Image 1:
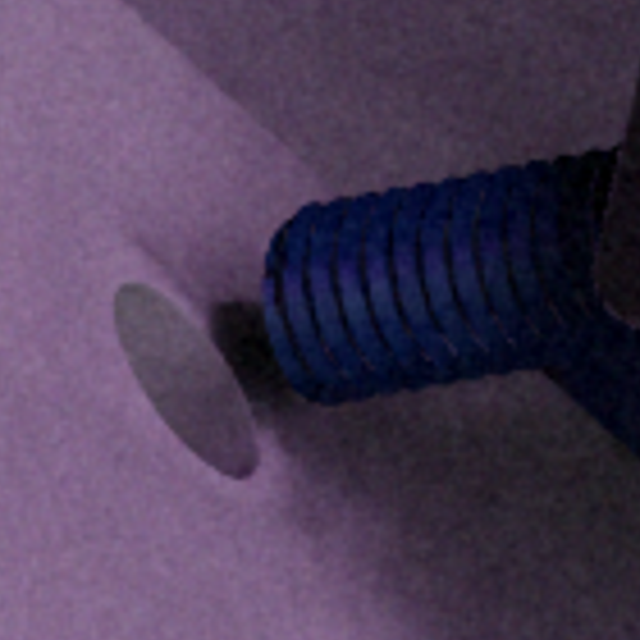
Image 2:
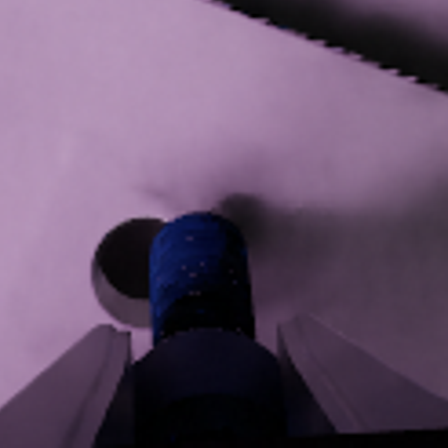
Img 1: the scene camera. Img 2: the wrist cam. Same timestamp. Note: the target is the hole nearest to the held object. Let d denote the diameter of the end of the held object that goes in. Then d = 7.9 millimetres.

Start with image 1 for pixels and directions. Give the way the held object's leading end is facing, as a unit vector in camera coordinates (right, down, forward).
[-0.85, 0.16, 0.50]
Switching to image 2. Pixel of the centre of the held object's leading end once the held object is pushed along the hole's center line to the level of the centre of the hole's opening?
(197, 245)
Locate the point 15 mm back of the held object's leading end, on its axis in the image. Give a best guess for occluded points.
(205, 361)
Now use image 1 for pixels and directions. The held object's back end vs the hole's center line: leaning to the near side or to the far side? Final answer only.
Near side
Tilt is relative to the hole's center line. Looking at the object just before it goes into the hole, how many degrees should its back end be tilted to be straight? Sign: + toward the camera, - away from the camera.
-12°
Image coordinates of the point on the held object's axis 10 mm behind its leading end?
(534, 265)
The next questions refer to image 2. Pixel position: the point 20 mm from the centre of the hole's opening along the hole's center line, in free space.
(145, 313)
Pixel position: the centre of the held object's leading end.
(198, 252)
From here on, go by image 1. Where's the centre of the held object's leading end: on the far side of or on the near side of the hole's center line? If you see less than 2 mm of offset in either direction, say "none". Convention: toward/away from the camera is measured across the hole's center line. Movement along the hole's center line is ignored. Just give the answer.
Far side
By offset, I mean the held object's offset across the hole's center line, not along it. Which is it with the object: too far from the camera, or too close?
Too far from the camera, 4.7 mm.
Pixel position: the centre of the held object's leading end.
(314, 306)
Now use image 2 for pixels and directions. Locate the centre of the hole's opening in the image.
(145, 272)
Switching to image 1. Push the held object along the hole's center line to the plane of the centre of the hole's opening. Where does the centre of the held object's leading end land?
(231, 361)
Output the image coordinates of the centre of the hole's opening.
(189, 378)
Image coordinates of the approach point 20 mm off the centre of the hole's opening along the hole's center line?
(597, 103)
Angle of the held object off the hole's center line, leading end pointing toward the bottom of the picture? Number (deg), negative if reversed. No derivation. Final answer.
-20
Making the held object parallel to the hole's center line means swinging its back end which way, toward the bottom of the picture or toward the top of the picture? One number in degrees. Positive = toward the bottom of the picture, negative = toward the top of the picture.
-20
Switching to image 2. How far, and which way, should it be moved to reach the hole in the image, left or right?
4.2 mm left
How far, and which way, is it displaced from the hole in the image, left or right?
4.2 mm right
